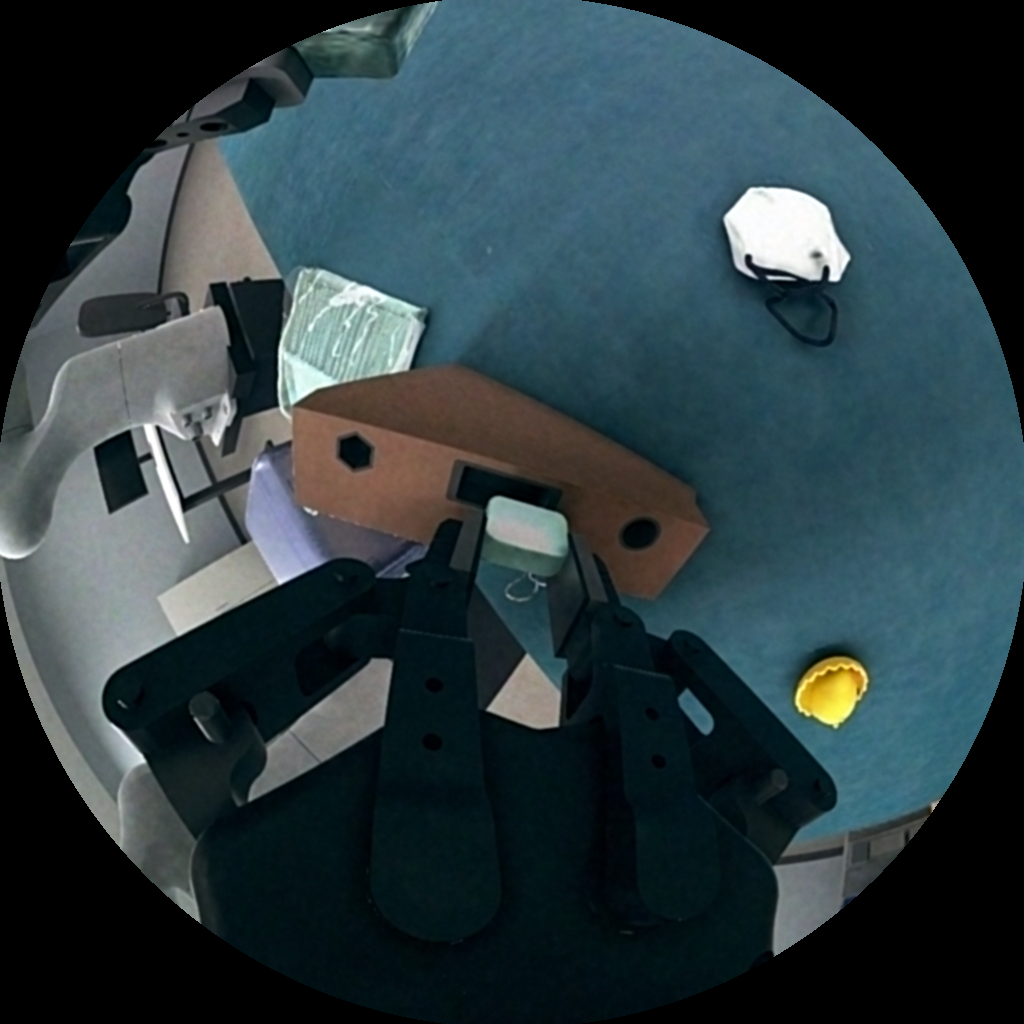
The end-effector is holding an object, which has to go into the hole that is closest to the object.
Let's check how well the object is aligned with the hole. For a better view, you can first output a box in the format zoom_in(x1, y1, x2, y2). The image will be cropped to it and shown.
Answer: zoom_in(430, 410, 640, 620)
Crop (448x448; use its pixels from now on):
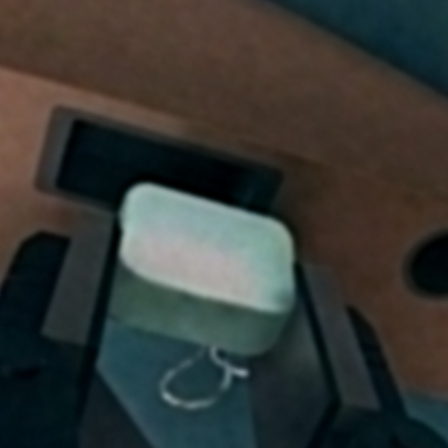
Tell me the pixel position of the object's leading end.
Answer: (203,225)
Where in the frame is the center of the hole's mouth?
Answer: (156,180)
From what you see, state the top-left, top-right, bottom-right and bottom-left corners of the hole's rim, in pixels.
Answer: (73,116), (263,172), (233,238), (53,187)
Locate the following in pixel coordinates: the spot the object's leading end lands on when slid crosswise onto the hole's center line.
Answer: (155,192)
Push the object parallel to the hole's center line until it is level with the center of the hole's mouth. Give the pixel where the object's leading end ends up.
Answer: (203,212)
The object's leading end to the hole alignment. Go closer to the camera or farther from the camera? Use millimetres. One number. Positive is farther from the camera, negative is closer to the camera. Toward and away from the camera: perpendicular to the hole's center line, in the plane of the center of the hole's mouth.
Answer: -5.7
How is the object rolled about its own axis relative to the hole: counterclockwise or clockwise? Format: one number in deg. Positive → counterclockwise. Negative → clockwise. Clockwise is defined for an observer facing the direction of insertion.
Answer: 1
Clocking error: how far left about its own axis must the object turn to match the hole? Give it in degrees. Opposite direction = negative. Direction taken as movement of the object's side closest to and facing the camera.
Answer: -1
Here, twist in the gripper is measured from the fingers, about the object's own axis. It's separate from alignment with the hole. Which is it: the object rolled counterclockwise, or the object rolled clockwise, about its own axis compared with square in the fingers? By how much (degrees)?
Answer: clockwise, 1 degree
